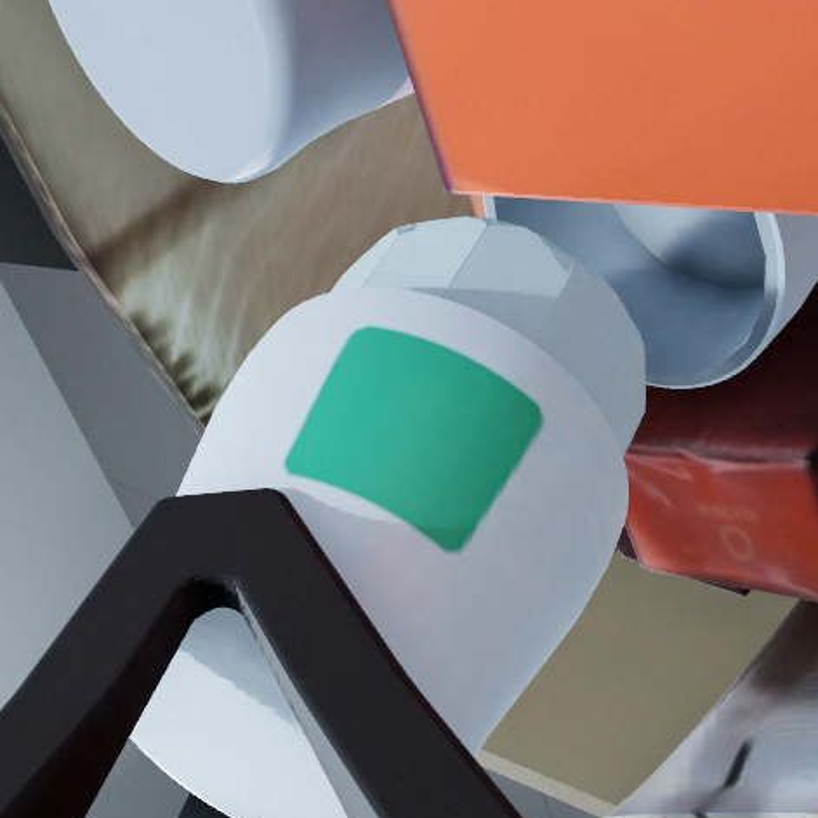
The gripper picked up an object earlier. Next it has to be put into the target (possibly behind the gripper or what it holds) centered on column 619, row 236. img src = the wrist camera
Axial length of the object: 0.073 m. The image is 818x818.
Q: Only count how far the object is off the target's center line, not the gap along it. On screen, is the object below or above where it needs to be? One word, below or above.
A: below
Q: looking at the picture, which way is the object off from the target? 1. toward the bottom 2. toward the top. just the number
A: 1
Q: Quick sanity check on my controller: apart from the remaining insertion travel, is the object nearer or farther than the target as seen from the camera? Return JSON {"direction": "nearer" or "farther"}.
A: {"direction": "farther"}
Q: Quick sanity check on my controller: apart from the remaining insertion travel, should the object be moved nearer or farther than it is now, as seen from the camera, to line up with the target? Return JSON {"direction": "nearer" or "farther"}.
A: {"direction": "nearer"}
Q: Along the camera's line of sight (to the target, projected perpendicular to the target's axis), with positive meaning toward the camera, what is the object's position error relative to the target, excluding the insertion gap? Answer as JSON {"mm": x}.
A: {"mm": -3}
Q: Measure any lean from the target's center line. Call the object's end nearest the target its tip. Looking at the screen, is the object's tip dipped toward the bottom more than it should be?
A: No
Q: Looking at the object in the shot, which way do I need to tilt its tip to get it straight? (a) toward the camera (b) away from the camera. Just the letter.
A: a
